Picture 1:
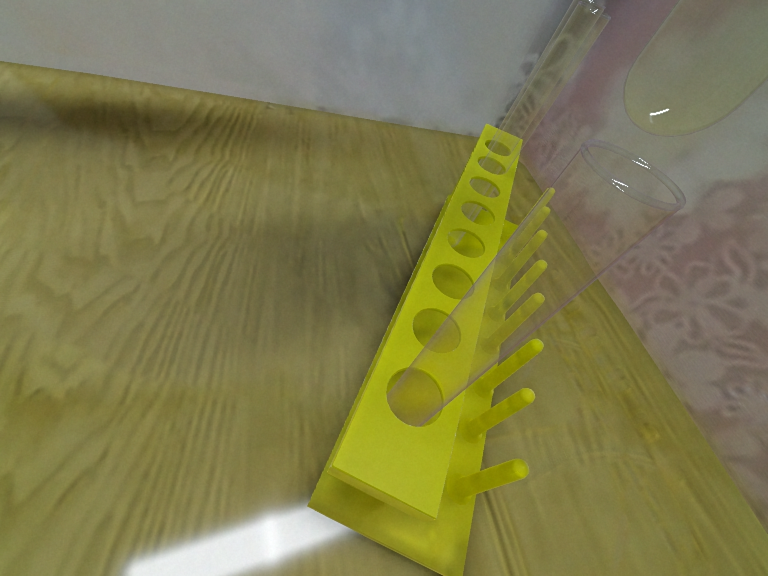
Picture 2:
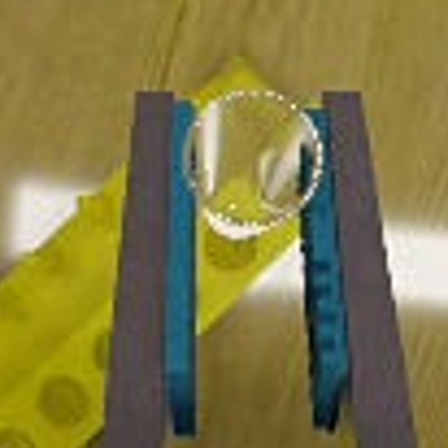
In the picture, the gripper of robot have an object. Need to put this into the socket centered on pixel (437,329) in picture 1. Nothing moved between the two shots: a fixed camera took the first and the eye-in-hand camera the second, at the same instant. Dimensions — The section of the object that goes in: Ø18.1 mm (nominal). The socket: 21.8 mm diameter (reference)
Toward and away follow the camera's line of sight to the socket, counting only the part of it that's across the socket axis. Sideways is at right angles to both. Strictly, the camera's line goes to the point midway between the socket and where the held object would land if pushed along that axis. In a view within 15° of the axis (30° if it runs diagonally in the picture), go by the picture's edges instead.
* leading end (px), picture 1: (643, 129)
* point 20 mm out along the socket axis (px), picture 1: (456, 303)
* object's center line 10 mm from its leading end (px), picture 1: (692, 73)
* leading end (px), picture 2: (236, 208)
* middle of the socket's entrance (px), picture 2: (230, 244)
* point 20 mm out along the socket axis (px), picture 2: (231, 244)
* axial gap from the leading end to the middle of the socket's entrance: 96.5 mm
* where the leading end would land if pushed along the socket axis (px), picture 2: (232, 216)
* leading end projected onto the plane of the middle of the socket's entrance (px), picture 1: (448, 353)
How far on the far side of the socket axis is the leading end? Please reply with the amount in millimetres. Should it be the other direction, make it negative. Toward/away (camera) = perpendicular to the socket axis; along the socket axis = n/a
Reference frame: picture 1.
-5.9
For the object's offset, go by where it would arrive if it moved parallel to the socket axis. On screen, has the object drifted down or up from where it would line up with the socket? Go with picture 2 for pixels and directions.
Up
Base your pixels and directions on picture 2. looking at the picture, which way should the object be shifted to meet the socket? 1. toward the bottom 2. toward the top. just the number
1
